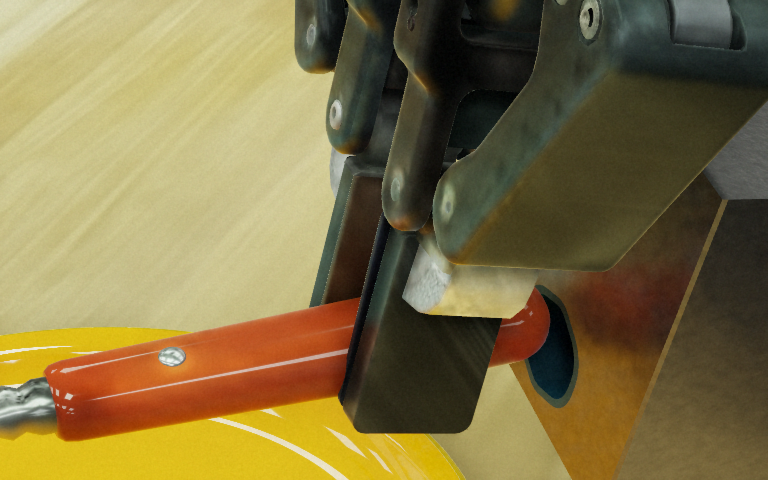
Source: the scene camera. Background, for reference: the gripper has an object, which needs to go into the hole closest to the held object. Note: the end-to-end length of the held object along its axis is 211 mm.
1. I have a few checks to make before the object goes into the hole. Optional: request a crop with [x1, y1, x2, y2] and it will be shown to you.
[220, 10, 690, 480]
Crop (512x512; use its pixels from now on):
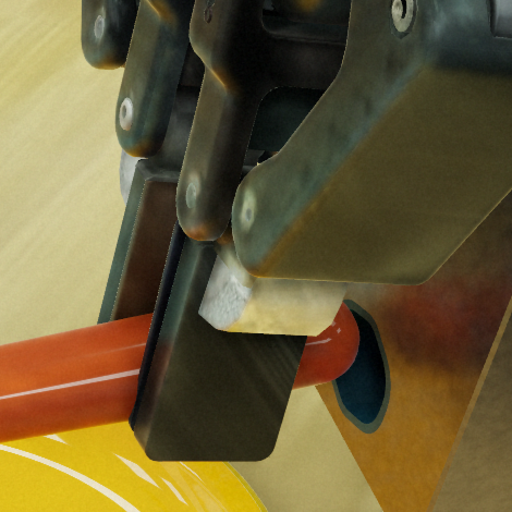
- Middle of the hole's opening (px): [357, 365]
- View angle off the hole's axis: 63°
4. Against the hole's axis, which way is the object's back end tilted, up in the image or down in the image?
Down
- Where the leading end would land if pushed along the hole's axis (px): [367, 325]
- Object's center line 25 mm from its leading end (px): [206, 354]
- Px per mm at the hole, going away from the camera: 2.8
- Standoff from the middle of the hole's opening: 2.6 mm
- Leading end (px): [353, 325]
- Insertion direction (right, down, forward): [0.92, -0.02, 0.39]
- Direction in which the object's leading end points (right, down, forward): [0.94, -0.17, 0.30]
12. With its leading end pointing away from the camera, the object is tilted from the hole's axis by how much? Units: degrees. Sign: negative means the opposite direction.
-6
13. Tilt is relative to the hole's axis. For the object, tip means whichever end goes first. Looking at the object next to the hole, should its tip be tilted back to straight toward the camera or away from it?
Its tip should be tilted back away from the camera.
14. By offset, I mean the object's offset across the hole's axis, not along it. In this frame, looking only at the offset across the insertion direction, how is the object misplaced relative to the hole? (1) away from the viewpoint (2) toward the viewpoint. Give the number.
2
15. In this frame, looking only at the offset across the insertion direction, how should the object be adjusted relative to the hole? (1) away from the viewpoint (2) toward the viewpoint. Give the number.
1
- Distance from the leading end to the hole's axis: 7.7 mm
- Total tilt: 10°
